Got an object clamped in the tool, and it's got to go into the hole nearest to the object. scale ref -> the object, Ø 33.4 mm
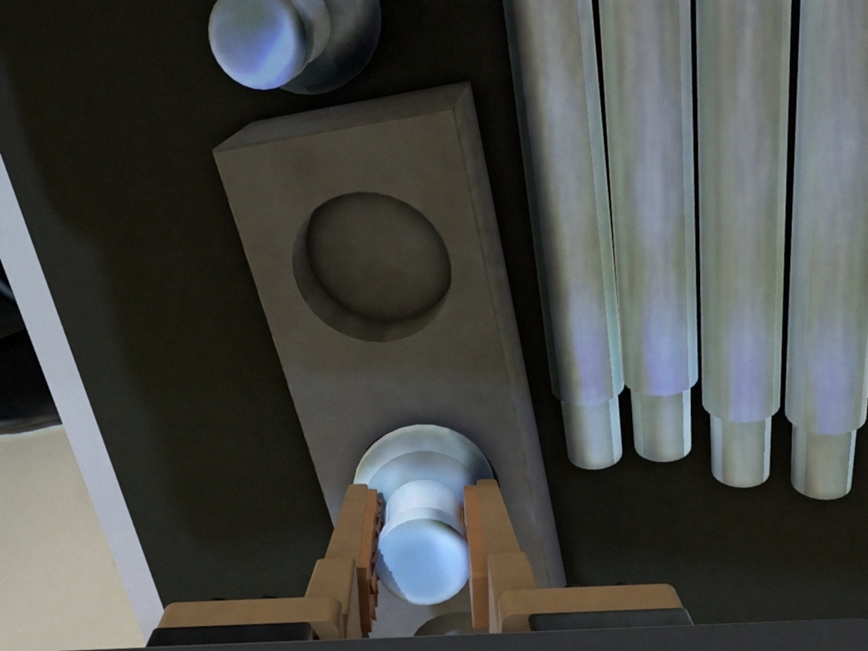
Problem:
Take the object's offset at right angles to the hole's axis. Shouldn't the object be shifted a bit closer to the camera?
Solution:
No

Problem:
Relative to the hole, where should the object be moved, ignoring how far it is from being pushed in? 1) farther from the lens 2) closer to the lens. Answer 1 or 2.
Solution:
1

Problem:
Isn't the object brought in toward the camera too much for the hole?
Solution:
Yes

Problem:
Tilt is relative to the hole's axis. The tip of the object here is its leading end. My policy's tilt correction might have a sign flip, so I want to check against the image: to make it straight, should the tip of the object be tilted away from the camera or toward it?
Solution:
The tip should be tilted toward the camera.

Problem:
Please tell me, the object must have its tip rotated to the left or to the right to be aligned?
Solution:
To the right.

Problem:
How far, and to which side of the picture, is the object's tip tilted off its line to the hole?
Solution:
6.6° to the left
